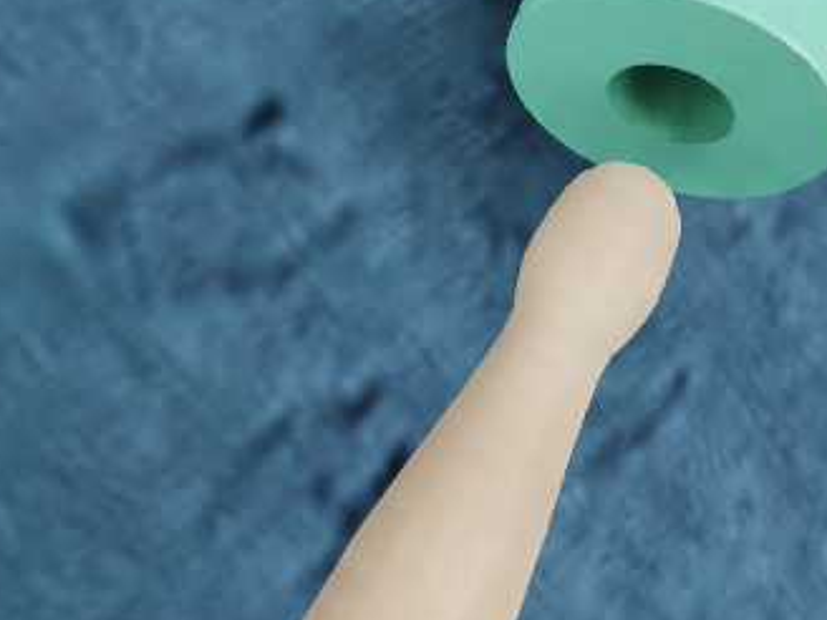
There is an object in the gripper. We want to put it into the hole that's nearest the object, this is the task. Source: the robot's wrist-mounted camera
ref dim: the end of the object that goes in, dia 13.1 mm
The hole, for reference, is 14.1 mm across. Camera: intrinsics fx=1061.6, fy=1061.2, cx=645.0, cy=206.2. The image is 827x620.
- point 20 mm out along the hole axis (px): [618, 269]
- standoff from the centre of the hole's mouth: 11 mm
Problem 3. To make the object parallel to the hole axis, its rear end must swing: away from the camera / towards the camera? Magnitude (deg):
away, 8 degrees
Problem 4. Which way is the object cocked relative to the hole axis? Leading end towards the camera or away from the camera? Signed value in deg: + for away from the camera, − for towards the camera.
+8
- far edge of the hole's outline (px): [659, 139]
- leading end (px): [641, 179]
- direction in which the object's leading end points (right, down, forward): [0.37, -0.73, 0.58]
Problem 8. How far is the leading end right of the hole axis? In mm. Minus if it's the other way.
-1
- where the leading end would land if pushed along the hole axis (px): [667, 96]
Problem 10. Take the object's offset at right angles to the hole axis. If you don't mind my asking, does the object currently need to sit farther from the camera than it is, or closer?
farther
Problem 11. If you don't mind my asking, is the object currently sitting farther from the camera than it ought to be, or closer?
closer
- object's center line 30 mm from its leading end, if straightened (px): [549, 465]
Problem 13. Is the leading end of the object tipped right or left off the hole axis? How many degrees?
right, 8 degrees
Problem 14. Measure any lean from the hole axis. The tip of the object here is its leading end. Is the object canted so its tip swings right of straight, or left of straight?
Right
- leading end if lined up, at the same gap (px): [644, 189]
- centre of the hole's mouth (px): [670, 106]
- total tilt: 11 degrees
